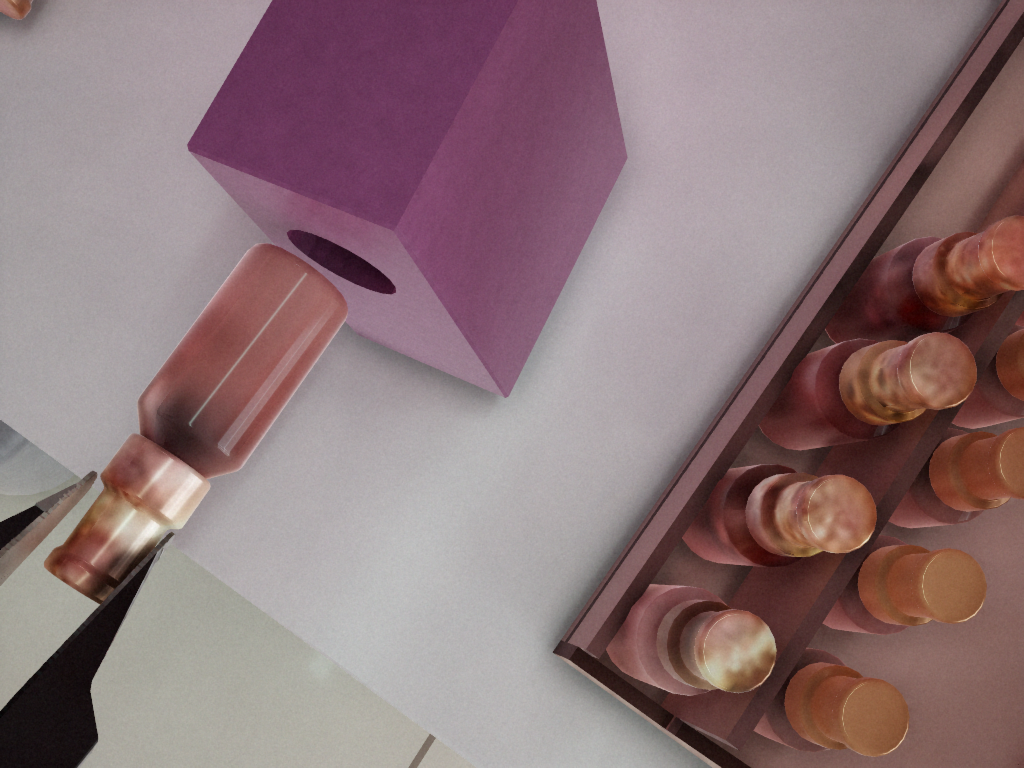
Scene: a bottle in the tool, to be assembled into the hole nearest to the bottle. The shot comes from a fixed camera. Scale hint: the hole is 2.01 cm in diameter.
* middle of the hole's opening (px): (341, 262)
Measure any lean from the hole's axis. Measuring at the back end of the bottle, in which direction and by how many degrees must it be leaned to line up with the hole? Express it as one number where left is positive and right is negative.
-7°
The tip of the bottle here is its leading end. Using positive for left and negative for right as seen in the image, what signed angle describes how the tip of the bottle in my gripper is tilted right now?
-7°
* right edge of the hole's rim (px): (396, 293)
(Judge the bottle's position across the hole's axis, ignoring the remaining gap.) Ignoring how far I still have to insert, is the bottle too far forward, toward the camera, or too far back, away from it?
It's too far forward.
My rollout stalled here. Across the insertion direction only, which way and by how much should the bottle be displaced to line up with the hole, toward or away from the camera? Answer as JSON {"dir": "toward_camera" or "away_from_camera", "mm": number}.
{"dir": "away_from_camera", "mm": 1.7}
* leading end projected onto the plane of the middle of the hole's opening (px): (319, 247)
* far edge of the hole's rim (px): (335, 273)
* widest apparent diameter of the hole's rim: 123 px
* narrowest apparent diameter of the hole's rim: 27 px
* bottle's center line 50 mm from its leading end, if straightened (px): (149, 557)
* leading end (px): (304, 274)
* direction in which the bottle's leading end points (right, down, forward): [0.52, -0.81, 0.26]
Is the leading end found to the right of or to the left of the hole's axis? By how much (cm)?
left, 0.43 cm
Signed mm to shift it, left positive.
-4.3 mm
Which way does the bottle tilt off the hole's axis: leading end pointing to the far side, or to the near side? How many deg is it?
far side, 2°
